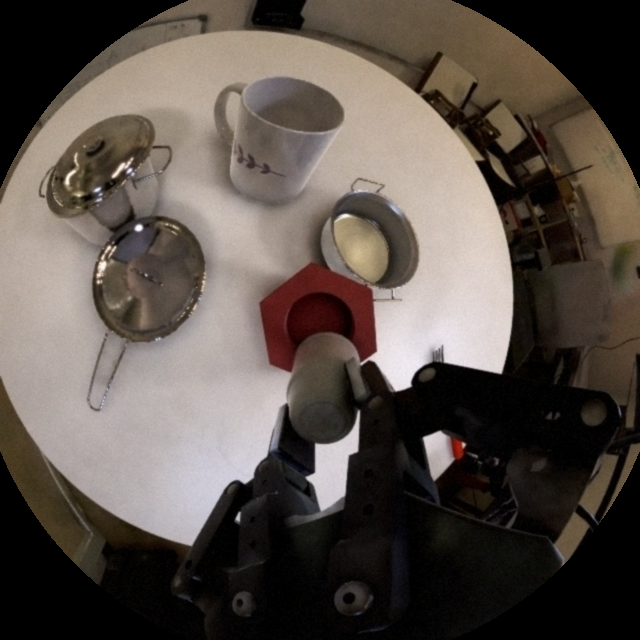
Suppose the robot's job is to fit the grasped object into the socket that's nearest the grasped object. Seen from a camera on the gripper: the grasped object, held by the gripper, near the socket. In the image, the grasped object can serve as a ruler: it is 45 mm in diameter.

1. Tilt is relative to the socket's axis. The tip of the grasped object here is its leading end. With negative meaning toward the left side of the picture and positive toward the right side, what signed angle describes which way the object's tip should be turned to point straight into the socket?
-4°
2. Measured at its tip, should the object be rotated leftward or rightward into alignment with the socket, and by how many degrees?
Leftward, 4°
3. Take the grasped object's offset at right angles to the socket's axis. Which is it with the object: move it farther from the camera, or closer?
Move it closer to the camera, 24 mm.
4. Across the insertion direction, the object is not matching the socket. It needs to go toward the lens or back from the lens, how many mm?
Toward the lens, 24 mm.
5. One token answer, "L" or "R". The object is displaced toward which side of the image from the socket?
R
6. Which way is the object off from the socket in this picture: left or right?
right
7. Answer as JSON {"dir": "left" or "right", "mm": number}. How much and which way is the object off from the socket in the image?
{"dir": "right", "mm": 3}
